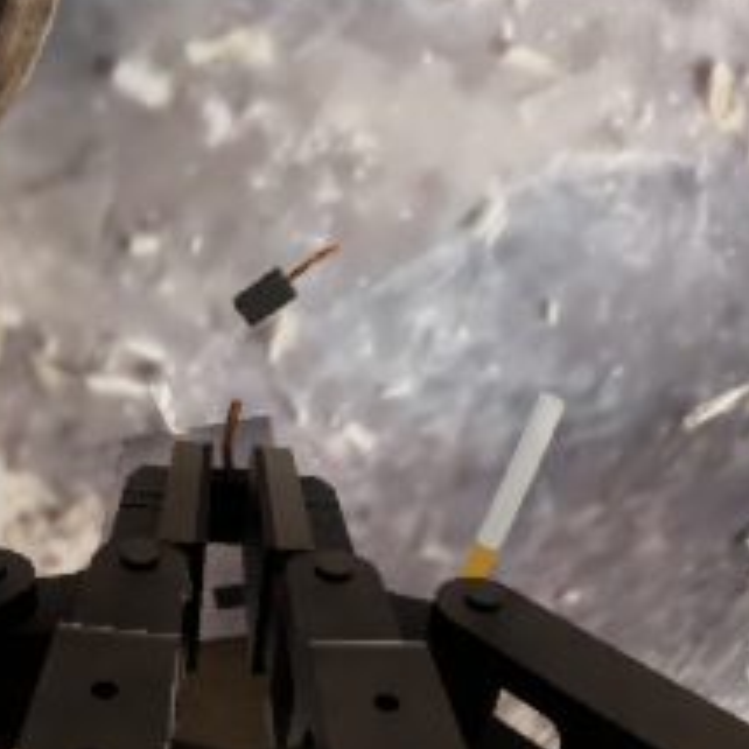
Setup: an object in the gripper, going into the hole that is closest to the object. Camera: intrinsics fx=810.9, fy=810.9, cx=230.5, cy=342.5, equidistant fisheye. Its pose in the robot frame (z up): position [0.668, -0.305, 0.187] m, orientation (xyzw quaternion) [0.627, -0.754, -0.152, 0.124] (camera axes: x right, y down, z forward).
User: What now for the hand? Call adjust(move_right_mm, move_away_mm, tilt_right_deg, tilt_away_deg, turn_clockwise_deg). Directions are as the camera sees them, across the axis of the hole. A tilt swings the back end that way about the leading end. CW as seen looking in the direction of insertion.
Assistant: adjust(-0.4, -3.0, -15, 5, 0)
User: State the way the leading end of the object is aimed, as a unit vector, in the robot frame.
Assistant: [-0.96, 0.26, -0.05]
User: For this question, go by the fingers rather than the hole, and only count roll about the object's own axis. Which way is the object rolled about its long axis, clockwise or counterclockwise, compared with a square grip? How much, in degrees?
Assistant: Hard to tell from this view: somewhere between 14° clockwise and 17° counterclockwise. A closer look or another angle would help.
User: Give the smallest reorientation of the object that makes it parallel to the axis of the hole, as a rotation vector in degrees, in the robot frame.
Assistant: [0, 3, 16]
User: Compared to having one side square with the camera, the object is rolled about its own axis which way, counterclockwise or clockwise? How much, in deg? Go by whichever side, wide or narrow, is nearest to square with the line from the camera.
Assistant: Hard to tell from this view: somewhere between 9° clockwise and 22° counterclockwise. A closer look or another angle would help.
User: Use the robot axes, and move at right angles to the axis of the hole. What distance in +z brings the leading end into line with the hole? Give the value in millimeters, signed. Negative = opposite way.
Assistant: 3.1
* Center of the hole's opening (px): (236, 595)
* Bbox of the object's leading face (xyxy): [201, 526, 245, 546]
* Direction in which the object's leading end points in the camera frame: [-0.08, 0.90, 0.43]
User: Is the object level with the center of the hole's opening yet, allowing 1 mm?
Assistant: No
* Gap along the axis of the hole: 12.1 mm
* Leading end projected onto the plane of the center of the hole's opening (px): (236, 585)
